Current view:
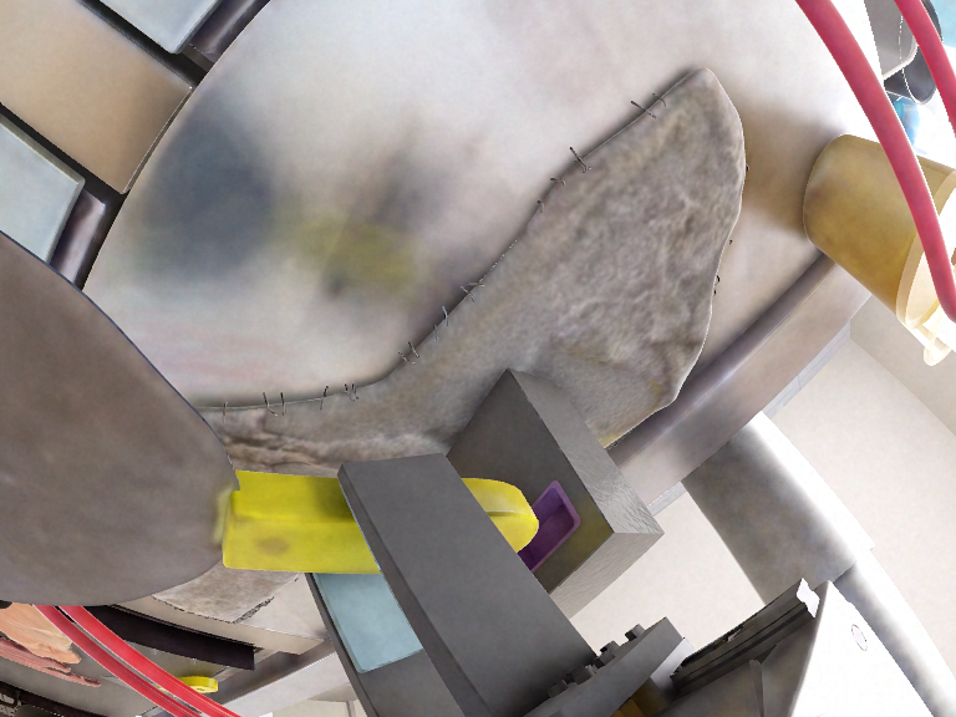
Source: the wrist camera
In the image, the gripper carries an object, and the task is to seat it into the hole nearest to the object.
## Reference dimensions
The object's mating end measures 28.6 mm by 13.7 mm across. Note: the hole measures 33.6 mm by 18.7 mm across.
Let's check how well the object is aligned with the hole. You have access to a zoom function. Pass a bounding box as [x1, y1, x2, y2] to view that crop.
[150, 147, 720, 717]
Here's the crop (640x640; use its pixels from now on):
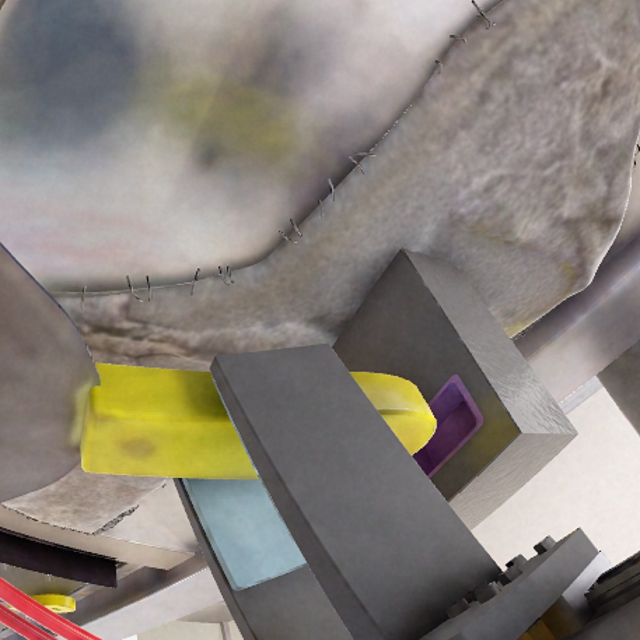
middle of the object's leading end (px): [419, 424]
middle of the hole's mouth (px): [435, 433]
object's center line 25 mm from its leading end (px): [351, 427]
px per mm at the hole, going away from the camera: 2.1
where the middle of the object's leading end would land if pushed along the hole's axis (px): [450, 427]

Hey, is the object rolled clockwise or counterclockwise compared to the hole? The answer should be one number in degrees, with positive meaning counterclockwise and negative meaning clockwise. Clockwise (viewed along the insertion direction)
-1

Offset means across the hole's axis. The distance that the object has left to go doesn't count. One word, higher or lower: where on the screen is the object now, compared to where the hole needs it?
higher

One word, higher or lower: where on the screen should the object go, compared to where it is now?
lower

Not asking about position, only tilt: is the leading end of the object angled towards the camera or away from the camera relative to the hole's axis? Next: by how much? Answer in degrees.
1° away

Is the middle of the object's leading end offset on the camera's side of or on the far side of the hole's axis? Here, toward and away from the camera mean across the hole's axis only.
camera's side

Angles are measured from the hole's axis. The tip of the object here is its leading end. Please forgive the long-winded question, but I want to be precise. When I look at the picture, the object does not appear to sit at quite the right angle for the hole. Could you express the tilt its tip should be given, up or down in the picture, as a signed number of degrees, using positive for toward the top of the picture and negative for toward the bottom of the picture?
-6°

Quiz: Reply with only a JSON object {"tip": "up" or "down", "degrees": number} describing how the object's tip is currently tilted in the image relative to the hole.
{"tip": "up", "degrees": 6}
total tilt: 6°
